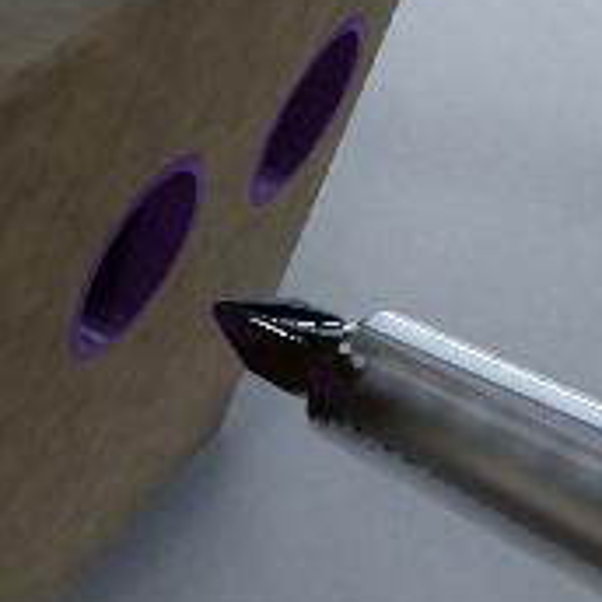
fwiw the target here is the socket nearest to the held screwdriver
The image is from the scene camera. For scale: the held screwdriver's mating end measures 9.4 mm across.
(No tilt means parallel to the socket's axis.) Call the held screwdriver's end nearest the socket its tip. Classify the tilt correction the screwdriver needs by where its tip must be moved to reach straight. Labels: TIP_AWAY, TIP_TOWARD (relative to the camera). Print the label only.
TIP_TOWARD
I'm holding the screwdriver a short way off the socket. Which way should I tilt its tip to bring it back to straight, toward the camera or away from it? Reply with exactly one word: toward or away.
toward
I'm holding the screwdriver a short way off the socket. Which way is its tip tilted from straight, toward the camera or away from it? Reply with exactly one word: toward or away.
away
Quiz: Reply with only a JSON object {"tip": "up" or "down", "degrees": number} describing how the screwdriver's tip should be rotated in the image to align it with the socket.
{"tip": "up", "degrees": 1.5}
